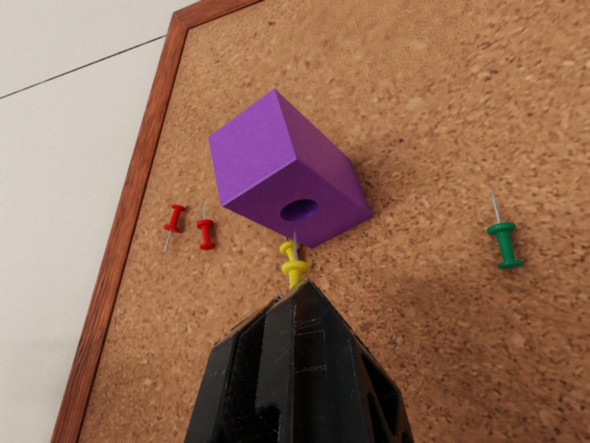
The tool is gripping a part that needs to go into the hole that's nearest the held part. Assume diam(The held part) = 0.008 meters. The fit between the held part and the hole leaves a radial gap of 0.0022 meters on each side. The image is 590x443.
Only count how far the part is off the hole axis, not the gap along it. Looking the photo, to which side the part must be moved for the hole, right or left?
Right
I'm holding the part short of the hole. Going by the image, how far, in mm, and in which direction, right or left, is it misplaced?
3.0 mm, left
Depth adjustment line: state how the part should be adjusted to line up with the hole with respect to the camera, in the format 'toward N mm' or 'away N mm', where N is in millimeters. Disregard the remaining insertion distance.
away 3.8 mm
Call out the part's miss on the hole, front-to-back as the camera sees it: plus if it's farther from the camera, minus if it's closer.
-3.8 mm
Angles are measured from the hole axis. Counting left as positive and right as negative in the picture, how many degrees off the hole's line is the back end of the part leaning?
13°
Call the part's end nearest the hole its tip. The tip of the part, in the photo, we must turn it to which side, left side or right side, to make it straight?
left
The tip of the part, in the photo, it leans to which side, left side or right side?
right
